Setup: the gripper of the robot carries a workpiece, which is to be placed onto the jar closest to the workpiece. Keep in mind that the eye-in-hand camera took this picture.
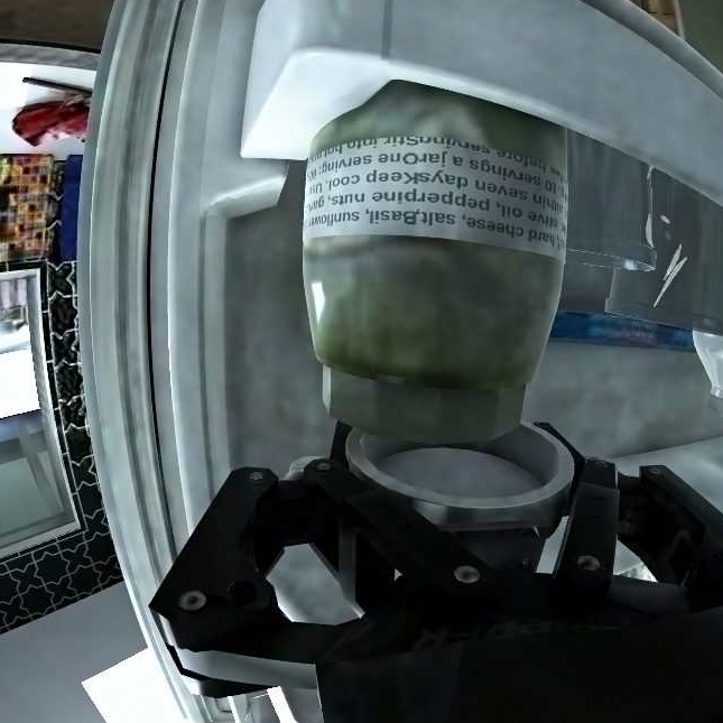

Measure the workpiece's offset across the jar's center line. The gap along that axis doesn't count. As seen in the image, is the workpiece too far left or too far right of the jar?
Too far right

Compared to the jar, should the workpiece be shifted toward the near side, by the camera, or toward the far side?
Toward the far side, 11.0 mm.

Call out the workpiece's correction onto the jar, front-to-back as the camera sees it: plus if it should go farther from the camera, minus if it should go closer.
+11.0 mm
